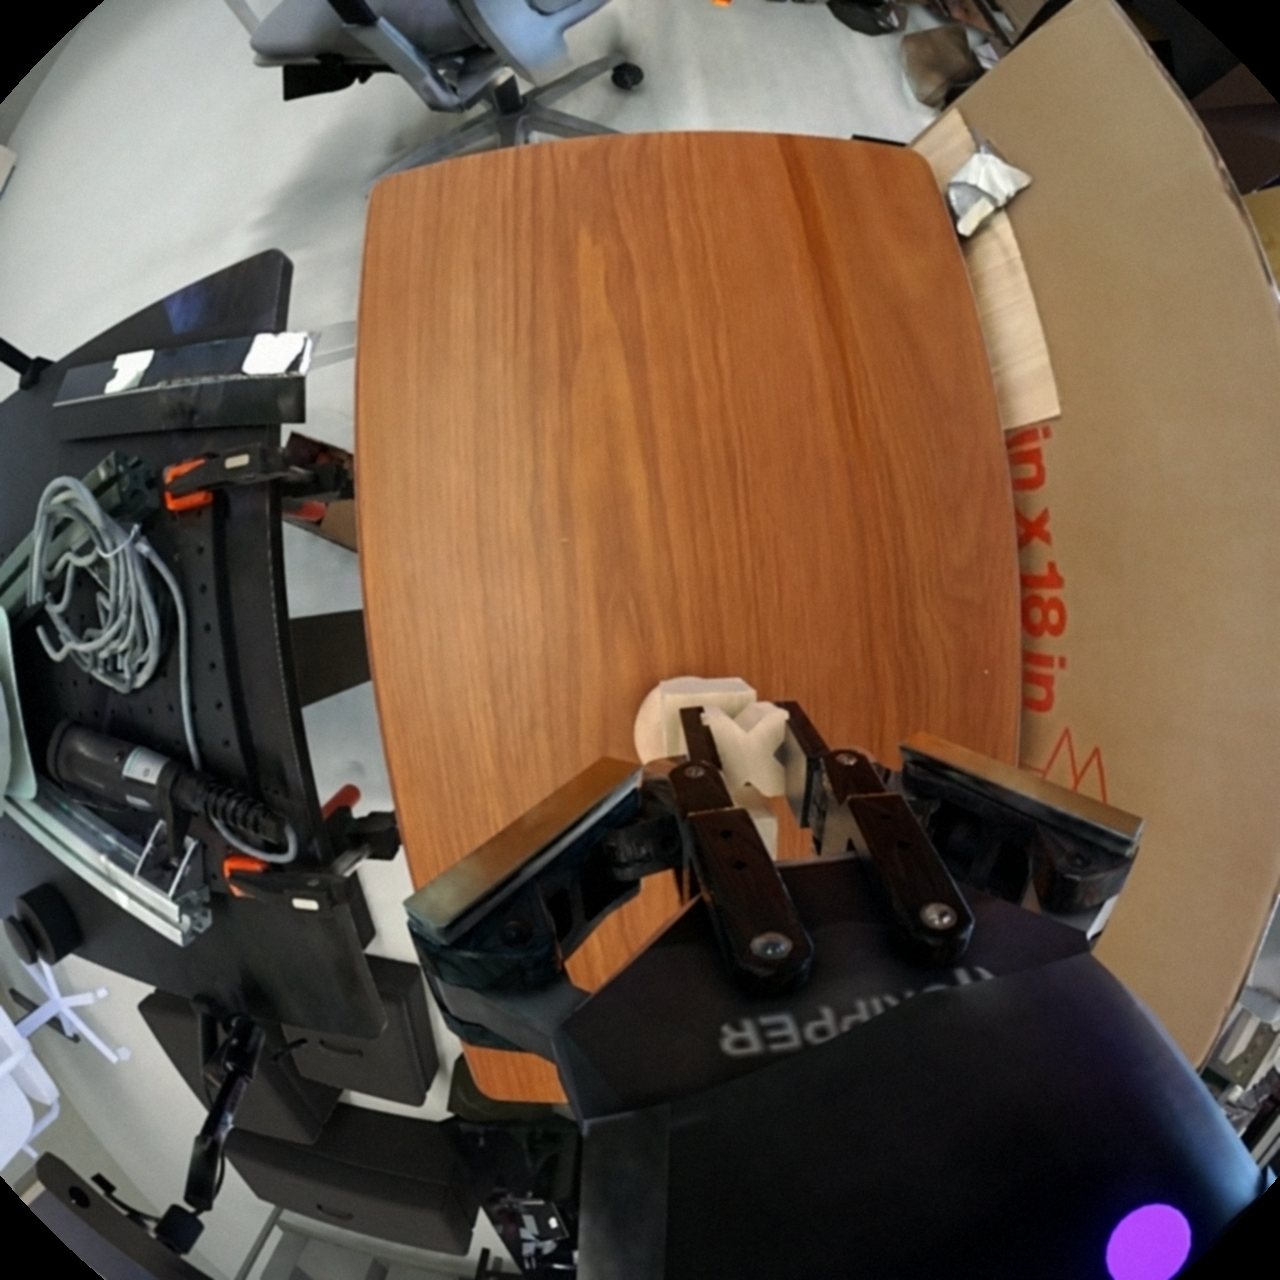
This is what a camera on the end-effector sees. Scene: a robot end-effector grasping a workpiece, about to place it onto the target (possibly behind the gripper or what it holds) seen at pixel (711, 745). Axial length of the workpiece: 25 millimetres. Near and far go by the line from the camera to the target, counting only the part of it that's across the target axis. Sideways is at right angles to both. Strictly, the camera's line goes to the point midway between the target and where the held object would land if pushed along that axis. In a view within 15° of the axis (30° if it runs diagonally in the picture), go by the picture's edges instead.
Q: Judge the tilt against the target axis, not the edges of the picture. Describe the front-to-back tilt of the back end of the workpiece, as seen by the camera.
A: Leaning toward the camera

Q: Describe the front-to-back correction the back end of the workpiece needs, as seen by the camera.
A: Leaning away from the camera

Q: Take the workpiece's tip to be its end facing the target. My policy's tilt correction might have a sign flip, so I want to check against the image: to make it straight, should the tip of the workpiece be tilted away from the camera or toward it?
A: The tip should be tilted toward the camera.

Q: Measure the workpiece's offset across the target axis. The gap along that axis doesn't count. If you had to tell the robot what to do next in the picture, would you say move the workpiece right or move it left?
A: I'd say move it left.

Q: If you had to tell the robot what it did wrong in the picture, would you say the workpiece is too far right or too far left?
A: I'd say it's too far right.

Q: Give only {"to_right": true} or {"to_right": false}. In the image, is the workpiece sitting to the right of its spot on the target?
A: {"to_right": true}

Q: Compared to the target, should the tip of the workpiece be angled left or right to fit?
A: Right.

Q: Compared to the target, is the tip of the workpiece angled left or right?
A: Left.
